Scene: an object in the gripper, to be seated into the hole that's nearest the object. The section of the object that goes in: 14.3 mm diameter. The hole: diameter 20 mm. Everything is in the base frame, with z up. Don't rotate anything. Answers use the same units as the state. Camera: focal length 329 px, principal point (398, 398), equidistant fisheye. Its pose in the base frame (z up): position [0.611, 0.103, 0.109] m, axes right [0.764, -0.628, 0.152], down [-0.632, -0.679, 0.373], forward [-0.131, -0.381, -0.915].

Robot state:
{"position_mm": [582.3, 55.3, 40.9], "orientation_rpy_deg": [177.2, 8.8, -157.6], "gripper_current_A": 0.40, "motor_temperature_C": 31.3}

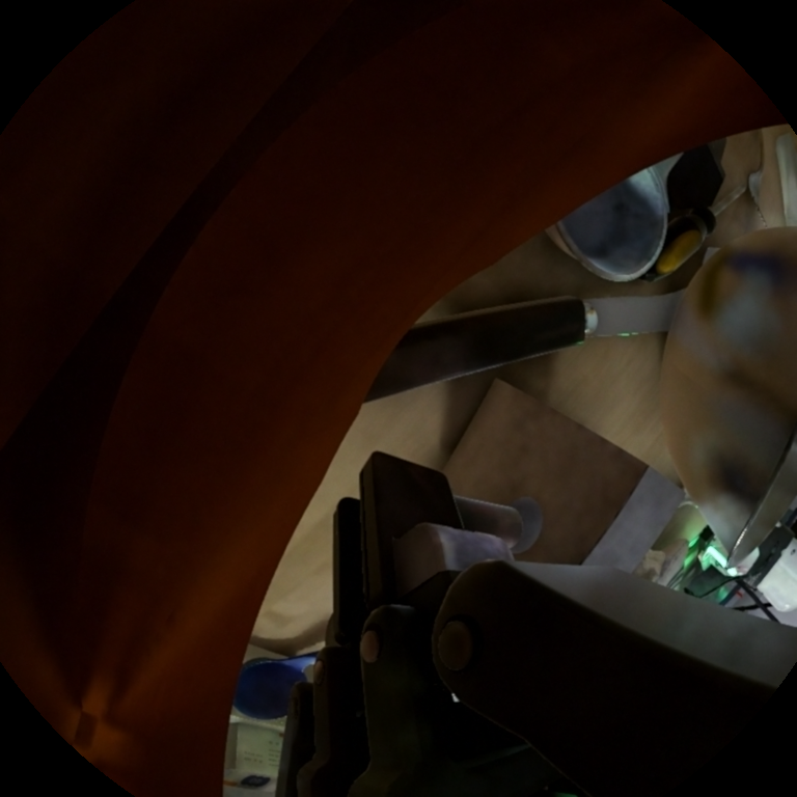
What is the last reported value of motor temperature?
31.3 C
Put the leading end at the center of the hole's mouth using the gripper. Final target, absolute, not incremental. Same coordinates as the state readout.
[585.9, 49.9, 38.9]
